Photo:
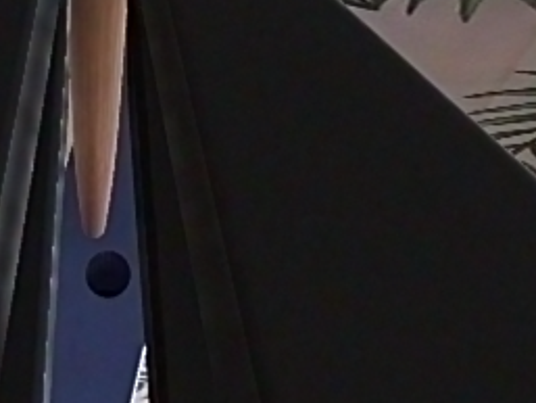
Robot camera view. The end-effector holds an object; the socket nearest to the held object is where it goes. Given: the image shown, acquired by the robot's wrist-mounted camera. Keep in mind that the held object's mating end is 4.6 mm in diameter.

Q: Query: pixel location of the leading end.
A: [93, 227]
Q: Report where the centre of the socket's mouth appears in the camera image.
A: [108, 274]
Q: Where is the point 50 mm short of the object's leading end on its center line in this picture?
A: [94, 162]
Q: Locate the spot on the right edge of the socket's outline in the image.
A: [130, 274]
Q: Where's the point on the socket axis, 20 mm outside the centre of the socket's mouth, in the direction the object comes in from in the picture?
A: [110, 243]
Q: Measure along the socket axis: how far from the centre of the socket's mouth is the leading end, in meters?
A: Hard to tell when looking along the axis: roughly 0.0000 to 0.0100 m. A side view would help.
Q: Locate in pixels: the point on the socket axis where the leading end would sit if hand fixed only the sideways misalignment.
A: [108, 267]
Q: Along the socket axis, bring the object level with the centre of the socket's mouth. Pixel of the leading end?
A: [93, 235]
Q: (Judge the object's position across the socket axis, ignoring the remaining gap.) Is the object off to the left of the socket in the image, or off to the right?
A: It's off to the left.
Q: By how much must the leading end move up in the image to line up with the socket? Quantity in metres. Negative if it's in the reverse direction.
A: -0.0061
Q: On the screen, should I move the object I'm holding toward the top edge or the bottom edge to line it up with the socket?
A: bottom
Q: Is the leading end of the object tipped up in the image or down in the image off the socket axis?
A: up
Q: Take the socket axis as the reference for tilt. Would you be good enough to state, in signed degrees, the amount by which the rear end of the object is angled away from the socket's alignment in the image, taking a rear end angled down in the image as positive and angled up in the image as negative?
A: +5°
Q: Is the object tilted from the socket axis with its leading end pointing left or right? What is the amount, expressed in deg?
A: 0 degrees
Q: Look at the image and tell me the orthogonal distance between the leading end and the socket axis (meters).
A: 0.0066 m
